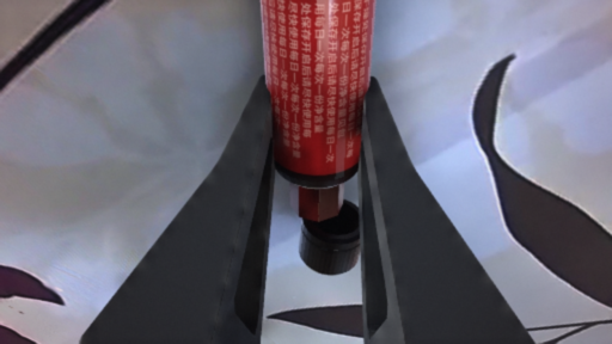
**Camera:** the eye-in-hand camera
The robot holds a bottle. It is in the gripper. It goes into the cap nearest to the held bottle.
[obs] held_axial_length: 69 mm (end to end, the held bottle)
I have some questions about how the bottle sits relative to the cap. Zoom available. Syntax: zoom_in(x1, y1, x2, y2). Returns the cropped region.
zoom_in(180, 30, 450, 300)
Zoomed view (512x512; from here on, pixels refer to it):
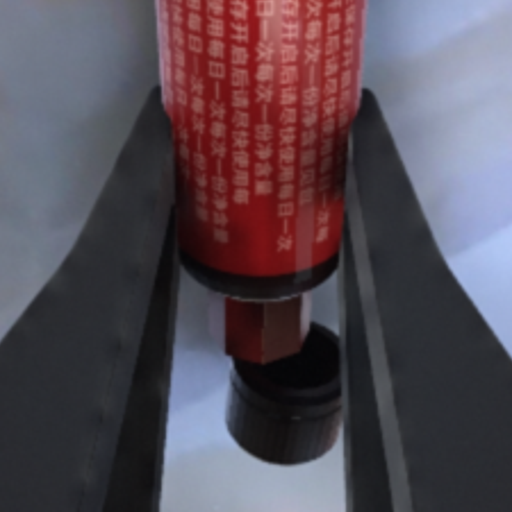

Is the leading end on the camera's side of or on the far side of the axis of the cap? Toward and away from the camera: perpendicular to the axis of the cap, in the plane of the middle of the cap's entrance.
Camera's side

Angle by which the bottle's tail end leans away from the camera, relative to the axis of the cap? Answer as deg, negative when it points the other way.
0

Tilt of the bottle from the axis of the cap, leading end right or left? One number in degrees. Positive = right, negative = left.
7

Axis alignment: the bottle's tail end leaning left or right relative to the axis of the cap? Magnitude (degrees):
7 degrees left

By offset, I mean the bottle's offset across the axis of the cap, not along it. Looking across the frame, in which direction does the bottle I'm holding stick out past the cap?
To the left.

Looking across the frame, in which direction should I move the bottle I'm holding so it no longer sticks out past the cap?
To the right.

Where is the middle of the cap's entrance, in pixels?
(295, 355)

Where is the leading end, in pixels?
(259, 329)

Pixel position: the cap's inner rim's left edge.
(248, 346)

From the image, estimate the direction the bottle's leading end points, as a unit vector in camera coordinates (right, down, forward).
[0.01, 0.79, 0.62]

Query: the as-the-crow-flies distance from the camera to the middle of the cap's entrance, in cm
15.2 cm

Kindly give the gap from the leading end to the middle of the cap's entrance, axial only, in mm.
6.3

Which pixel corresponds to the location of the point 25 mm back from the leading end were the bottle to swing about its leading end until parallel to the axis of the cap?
(281, 195)

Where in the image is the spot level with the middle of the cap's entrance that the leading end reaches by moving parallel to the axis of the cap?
(254, 358)
